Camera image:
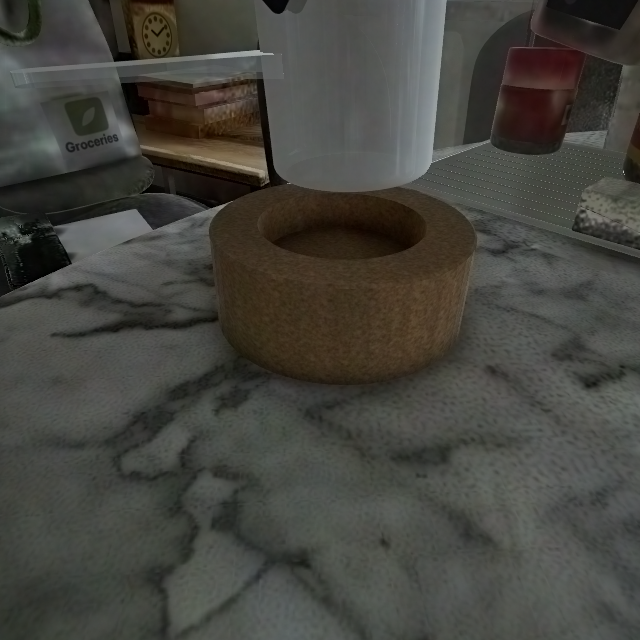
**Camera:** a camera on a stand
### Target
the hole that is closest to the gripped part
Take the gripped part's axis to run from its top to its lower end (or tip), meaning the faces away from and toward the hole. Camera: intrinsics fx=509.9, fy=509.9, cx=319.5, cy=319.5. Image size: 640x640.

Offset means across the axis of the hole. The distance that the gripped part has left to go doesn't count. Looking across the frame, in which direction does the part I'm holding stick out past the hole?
To the right.

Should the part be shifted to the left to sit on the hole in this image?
Yes

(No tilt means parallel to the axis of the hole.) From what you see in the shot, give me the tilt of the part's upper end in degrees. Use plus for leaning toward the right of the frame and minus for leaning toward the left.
-3°

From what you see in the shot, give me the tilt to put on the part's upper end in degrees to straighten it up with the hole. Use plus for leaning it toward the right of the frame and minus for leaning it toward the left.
3°

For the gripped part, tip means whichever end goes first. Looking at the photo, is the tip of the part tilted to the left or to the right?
To the right.

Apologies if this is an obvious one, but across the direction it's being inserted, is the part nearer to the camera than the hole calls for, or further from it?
further

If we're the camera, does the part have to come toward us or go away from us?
toward us

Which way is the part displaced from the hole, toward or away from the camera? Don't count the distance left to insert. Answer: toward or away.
away
